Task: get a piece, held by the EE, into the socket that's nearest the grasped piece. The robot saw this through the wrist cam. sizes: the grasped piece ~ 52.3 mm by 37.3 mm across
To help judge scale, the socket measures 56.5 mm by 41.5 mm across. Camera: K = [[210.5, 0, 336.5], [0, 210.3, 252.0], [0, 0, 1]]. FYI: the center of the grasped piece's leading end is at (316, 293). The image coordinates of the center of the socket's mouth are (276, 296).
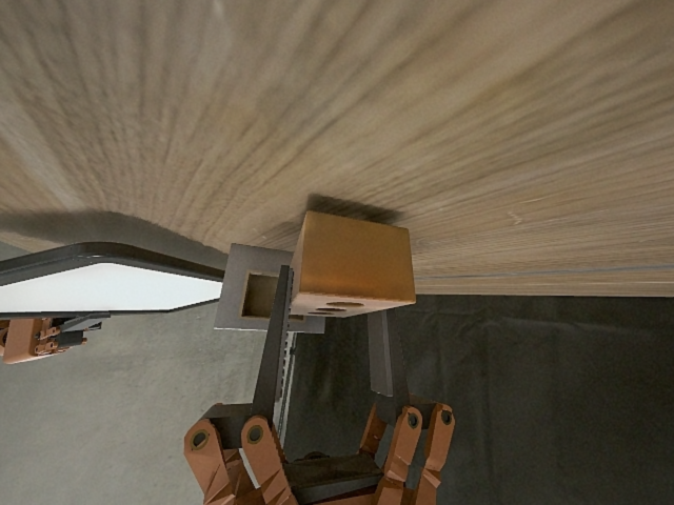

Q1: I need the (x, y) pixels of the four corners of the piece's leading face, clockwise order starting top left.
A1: (288, 269), (345, 275), (344, 317), (283, 314)

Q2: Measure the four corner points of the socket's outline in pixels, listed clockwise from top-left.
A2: (249, 271), (307, 278), (303, 320), (241, 316)

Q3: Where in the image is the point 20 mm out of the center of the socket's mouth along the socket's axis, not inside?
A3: (277, 295)

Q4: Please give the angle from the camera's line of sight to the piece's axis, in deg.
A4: 14.8

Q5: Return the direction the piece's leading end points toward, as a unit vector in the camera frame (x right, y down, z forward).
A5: [-0.29, 0.34, 0.90]

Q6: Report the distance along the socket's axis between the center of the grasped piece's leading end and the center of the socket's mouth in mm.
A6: Unclear from nearly end-on: probably 15 to 37 mm. A look from the side would help.

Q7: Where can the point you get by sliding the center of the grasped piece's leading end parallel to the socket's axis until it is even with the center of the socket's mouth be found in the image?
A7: (309, 294)

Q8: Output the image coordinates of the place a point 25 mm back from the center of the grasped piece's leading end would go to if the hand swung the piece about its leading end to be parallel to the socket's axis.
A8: (323, 292)

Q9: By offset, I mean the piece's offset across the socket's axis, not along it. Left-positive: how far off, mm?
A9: -32.5 mm

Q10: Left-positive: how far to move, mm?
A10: 32.5 mm

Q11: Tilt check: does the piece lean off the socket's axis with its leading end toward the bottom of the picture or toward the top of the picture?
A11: down

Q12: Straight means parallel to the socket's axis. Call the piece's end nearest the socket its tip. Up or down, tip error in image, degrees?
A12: Down 7.4°

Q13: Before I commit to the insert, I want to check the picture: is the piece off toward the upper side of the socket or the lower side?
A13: It's off toward the upper side in the picture.

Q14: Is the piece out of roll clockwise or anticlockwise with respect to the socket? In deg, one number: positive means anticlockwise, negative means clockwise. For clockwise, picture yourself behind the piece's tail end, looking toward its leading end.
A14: +0.6
